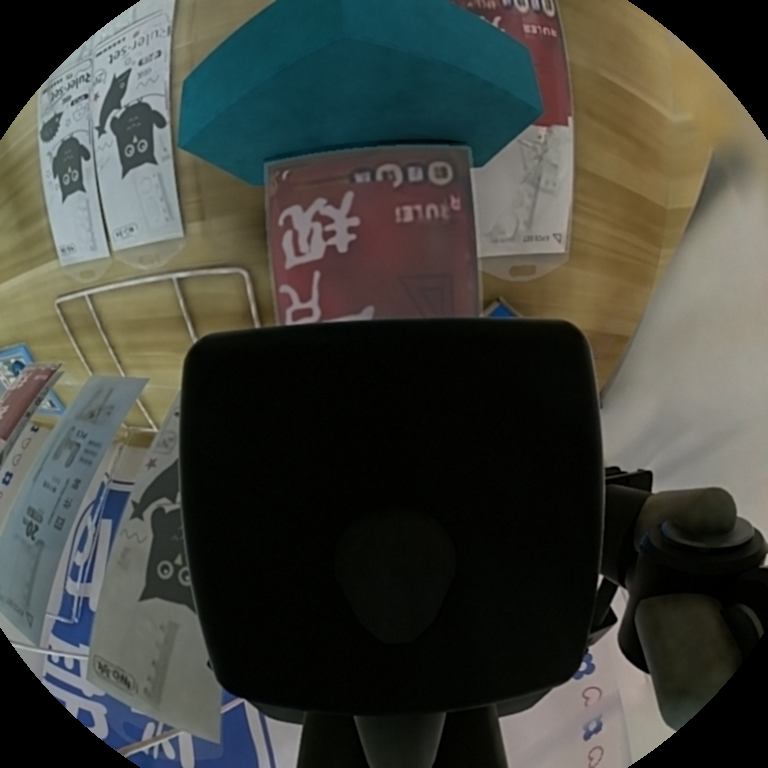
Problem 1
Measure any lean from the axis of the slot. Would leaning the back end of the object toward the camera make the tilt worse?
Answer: Yes
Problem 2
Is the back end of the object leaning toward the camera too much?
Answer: Yes
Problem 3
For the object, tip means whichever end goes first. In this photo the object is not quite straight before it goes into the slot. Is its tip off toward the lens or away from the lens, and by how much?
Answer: Away from the lens, 3°
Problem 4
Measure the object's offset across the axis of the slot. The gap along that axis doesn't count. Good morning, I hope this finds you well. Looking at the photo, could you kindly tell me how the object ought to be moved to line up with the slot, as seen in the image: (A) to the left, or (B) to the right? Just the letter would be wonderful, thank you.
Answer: A
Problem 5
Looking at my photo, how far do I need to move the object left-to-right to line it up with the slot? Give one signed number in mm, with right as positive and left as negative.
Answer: -1.6 mm
